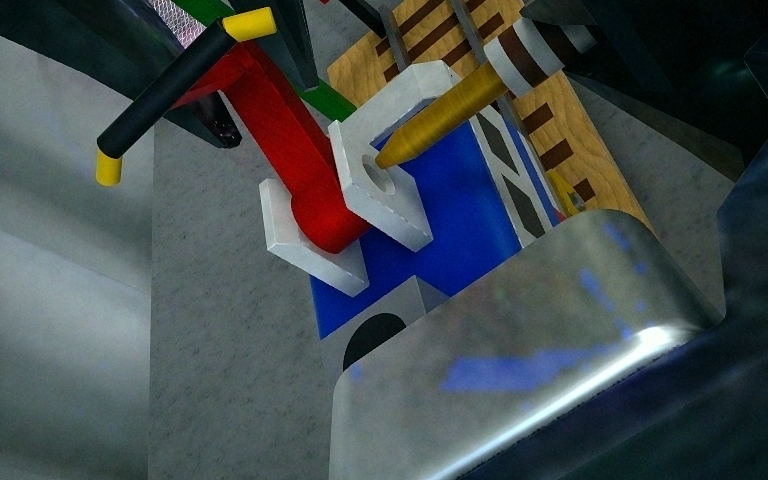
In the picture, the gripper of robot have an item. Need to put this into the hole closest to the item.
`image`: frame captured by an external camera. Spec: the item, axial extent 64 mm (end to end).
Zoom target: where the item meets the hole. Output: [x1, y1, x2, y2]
[330, 60, 510, 240]
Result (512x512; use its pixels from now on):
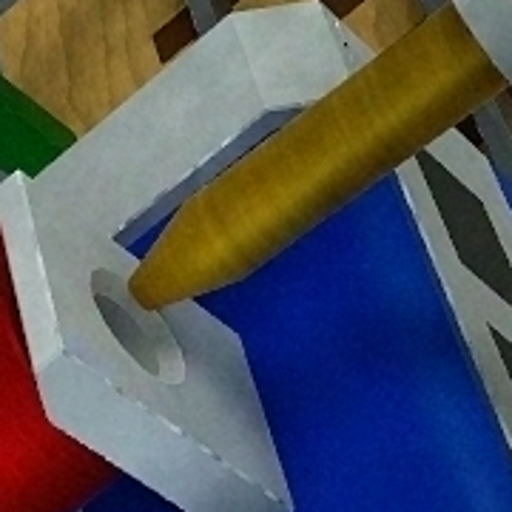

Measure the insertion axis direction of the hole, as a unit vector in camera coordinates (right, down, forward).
[-0.76, 0.54, 0.37]

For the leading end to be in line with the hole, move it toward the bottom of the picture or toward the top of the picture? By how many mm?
Down, 2 mm

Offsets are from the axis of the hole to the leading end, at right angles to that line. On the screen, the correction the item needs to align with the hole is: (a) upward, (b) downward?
(b) downward

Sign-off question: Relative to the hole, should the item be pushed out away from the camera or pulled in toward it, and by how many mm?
In toward the camera, 4 mm

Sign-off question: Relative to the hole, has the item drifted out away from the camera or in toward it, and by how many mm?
Out away from the camera, 4 mm

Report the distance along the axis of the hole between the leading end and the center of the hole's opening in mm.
0 mm

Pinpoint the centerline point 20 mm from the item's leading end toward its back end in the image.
(329, 154)

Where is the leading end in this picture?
(139, 295)

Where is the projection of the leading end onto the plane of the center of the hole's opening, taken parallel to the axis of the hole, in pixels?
(136, 298)

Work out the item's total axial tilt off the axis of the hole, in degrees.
1°
